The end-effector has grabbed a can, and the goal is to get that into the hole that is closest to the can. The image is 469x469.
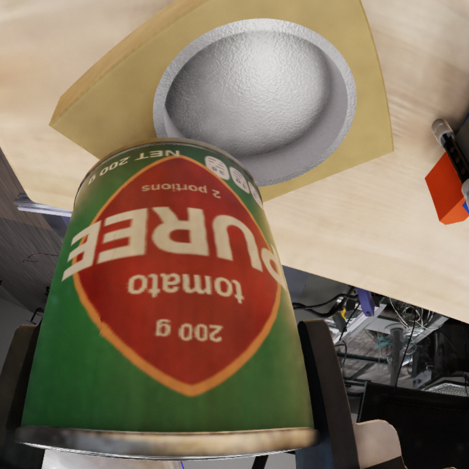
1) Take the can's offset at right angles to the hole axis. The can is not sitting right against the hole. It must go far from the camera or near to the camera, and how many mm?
Near to the camera, by 16.1 mm.
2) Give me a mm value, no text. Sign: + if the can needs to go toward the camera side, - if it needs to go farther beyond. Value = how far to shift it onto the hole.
16.1
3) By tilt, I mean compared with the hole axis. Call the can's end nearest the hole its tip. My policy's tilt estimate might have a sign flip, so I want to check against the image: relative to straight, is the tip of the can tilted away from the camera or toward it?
The tip is tilted away from the camera.
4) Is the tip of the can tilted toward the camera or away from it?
away
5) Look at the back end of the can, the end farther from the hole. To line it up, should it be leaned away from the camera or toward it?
Away
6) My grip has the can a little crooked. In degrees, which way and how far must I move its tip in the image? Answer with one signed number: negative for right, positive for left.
-2°
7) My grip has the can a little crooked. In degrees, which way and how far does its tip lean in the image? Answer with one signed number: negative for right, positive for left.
2°
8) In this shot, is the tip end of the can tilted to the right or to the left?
It's tilted to the left.
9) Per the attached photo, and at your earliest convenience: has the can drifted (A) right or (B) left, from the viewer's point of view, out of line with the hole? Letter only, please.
B
